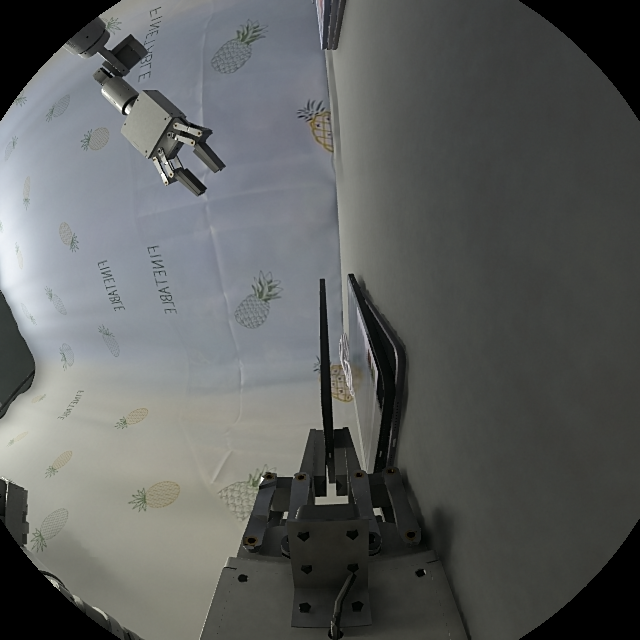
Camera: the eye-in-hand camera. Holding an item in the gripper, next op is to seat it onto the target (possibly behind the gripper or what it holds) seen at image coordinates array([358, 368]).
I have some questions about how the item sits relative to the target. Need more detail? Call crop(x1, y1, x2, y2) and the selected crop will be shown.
crop(190, 230, 530, 570)
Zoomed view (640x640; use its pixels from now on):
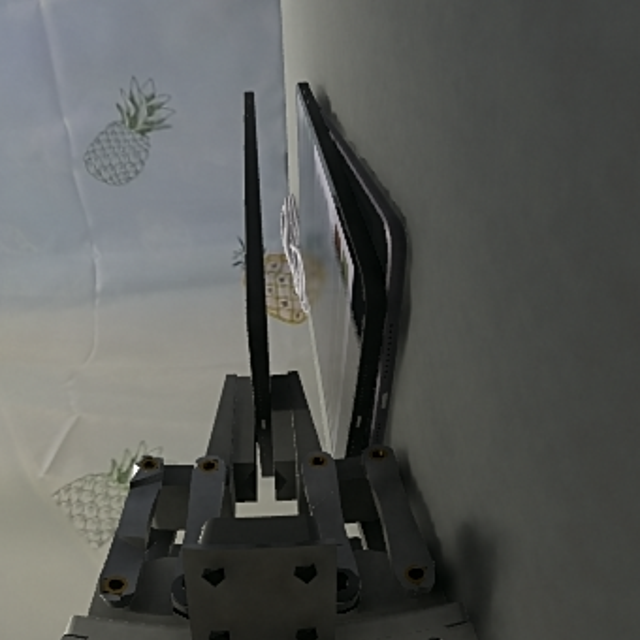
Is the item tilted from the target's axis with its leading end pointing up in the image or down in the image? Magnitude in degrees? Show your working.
Leading end at [264, 266]
10 mm back along its center line: [245, 267]
If it were straight, that would be at [245, 267]
The difference has a component of 0.3 px up in the image
At about 1.84 px/mm, that's 0.3 / 1.84 = 0.2 mm
Its tail end leans asin(0.2 / 10) = 1° that way, so its leading end points down in the image
Final answer: 1 deg down
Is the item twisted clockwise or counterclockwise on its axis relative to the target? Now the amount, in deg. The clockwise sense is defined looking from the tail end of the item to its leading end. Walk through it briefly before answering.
Across its leading end, its midline runs from [258, 159] to [268, 343]
Matched to the target, that would run from [258, 156] to [268, 347]
So it's rolled about 3° clockwise
Final answer: 3 deg clockwise
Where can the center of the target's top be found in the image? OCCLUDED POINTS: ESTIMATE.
[318, 261]
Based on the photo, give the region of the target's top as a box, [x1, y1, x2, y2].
[295, 76, 368, 494]
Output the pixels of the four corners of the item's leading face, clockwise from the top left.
[253, 85], [263, 247], [267, 316], [275, 484]
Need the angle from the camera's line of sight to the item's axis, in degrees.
90
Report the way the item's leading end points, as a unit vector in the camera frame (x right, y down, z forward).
[1.00, -0.06, -0.03]
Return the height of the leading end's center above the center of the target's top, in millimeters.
27.4
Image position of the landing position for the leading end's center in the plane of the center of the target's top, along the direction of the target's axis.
[314, 262]
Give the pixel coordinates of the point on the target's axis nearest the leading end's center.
[264, 265]
